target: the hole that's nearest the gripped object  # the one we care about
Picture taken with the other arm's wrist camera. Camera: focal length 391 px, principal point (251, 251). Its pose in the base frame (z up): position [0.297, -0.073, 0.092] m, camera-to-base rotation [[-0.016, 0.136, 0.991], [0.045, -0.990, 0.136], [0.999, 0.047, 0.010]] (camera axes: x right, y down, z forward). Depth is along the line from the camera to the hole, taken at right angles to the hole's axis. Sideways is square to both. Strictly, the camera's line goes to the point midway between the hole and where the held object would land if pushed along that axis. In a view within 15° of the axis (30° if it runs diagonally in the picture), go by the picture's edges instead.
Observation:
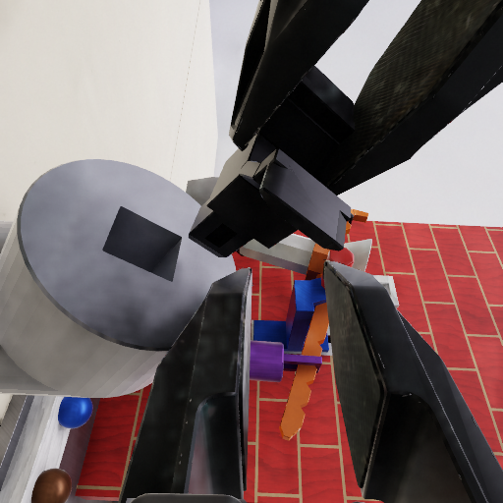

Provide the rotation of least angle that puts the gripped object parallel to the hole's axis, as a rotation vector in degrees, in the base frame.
[-6, 3, -9]
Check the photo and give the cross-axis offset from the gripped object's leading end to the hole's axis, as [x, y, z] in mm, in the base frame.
[-7.4, 2.3, -10.7]
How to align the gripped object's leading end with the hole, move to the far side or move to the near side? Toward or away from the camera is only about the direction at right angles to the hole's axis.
near side
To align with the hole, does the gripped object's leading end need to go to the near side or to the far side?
near side
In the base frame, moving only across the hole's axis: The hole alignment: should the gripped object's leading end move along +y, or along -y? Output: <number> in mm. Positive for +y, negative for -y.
2.3
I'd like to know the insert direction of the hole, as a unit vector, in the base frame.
[0.66, -0.49, -0.56]
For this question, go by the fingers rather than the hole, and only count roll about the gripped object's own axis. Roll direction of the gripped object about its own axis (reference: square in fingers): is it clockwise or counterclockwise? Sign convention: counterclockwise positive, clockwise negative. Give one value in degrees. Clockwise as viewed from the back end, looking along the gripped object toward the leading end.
-6.8
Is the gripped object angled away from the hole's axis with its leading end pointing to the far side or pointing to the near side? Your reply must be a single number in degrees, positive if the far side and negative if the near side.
10.5
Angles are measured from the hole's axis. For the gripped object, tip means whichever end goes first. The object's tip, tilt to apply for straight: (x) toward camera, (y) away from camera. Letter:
x
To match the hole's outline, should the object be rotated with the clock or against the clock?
against
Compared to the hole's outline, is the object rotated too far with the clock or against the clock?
with
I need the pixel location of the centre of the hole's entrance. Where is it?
(145, 243)
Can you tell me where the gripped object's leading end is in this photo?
(207, 237)
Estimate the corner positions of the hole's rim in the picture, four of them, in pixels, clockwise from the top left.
(120, 205), (182, 237), (172, 282), (101, 250)
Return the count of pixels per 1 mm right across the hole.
3.8
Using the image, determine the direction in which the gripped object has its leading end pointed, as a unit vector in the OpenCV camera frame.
[-0.59, 0.40, 0.70]
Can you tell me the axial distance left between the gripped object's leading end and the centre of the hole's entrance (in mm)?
10.0
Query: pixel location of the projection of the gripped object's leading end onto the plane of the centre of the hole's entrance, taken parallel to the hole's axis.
(189, 257)
